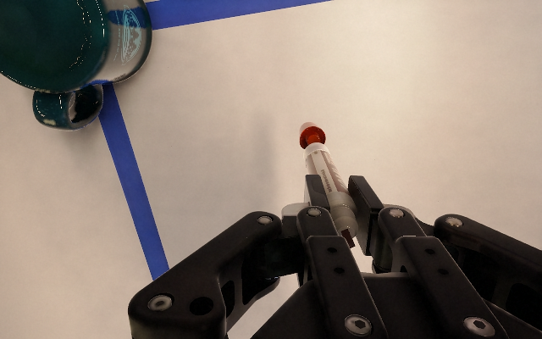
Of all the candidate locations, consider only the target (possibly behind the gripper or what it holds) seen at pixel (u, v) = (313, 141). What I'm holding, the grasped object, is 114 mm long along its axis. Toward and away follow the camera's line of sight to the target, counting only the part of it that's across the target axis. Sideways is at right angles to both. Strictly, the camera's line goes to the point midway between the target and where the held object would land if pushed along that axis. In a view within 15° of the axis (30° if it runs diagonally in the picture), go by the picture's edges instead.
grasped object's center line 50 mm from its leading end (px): (326,182)
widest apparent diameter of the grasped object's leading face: 26 px
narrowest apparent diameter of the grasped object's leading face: 24 px
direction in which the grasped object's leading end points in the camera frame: [0.00, -0.35, 0.94]
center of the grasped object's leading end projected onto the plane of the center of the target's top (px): (315,154)
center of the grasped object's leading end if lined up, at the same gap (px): (314,141)

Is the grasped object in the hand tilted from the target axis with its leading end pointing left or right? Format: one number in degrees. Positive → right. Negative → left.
1.5

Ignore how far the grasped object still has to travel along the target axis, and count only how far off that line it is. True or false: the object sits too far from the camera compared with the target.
True
